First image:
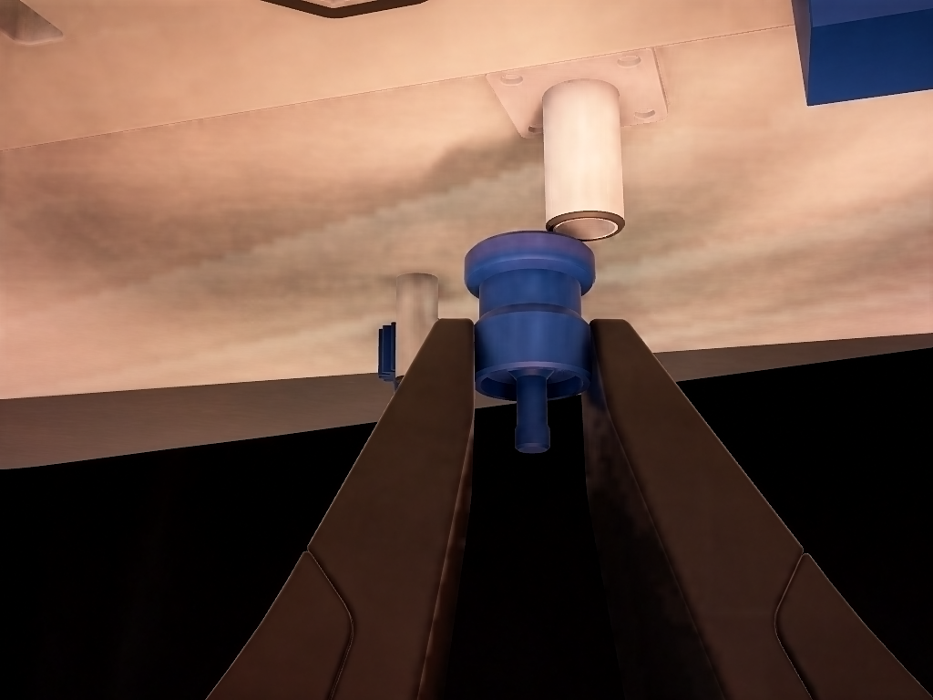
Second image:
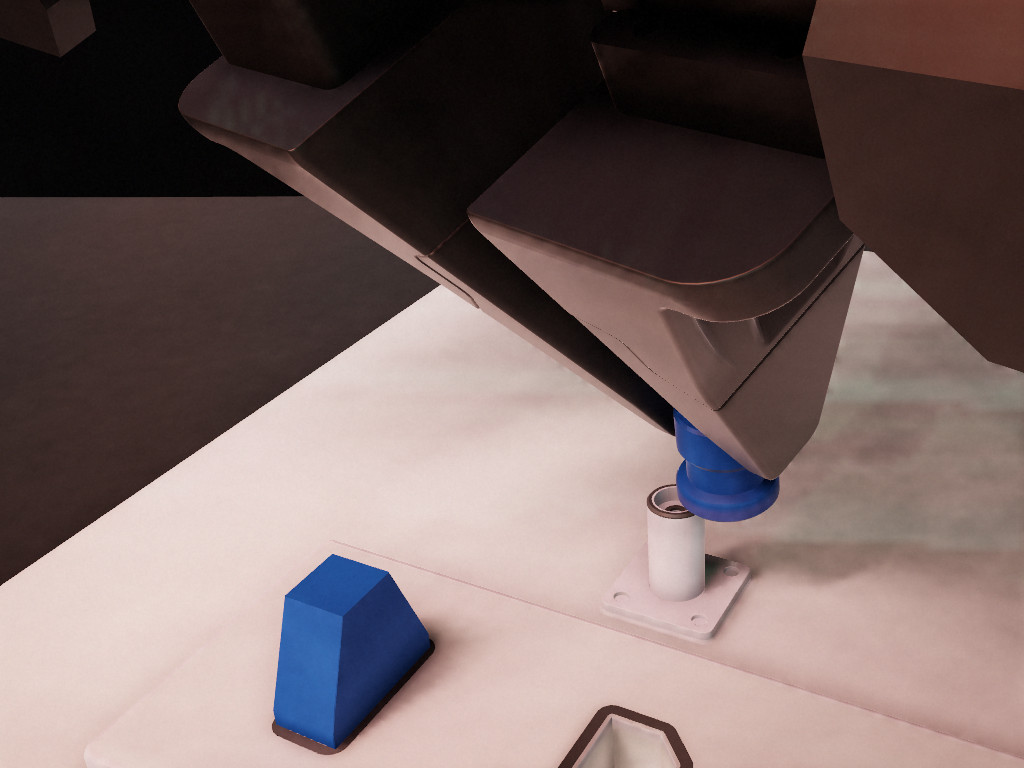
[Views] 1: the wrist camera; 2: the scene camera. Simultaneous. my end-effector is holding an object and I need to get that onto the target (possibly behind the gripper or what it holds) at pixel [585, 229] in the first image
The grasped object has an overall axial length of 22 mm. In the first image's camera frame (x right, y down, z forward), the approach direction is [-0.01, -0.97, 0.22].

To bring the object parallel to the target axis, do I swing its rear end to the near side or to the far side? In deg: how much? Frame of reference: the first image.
6.5° to the far side
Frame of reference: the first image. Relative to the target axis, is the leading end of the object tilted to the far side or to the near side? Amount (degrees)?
6.5° to the far side
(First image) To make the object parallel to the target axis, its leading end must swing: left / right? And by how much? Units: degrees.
0.0°
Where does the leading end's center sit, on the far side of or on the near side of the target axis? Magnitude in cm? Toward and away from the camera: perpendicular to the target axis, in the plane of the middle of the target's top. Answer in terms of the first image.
0.4 cm to the far side
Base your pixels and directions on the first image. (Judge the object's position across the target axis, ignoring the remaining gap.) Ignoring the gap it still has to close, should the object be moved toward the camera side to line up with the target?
Yes
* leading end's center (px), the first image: (529, 257)
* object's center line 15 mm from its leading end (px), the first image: (531, 387)
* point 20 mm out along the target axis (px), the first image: (592, 415)
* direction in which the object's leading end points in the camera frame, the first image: [0.00, -0.94, 0.33]
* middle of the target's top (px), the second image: (675, 499)
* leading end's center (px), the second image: (728, 491)
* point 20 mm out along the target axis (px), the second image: (673, 376)
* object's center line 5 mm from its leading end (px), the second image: (726, 463)
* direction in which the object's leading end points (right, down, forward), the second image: [0.15, 0.83, 0.54]
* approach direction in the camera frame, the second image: [0.08, 0.88, 0.47]
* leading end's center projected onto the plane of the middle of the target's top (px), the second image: (727, 500)
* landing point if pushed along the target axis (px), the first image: (528, 244)
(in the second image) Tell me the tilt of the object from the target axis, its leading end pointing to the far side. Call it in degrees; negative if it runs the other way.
5.4
